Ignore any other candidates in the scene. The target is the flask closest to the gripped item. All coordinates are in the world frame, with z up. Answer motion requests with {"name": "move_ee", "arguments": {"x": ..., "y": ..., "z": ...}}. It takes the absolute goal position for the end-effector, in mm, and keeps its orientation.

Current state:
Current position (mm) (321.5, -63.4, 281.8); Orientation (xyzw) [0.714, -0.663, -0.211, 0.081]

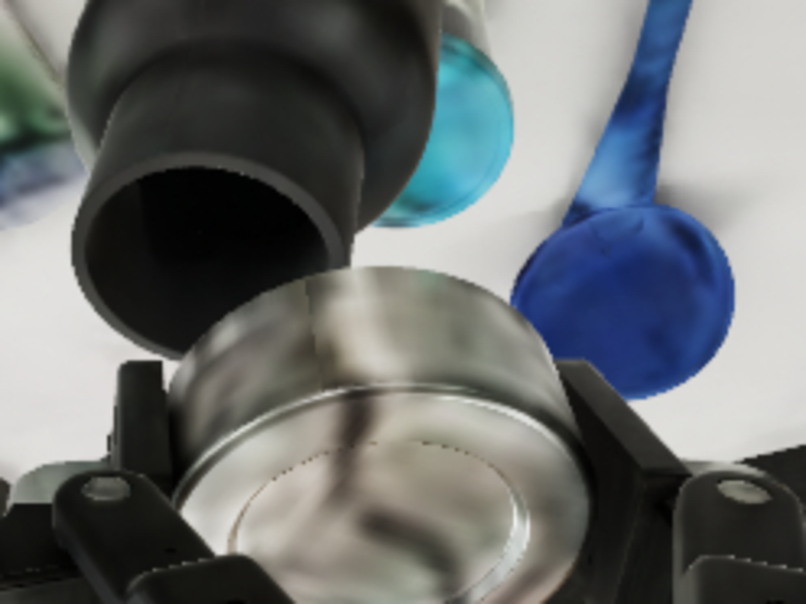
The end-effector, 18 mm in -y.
{"name": "move_ee", "arguments": {"x": 321.5, "y": -81.4, "z": 281.8}}
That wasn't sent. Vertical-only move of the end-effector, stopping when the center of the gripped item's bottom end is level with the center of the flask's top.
{"name": "move_ee", "arguments": {"x": 321.5, "y": -63.4, "z": 245.2}}
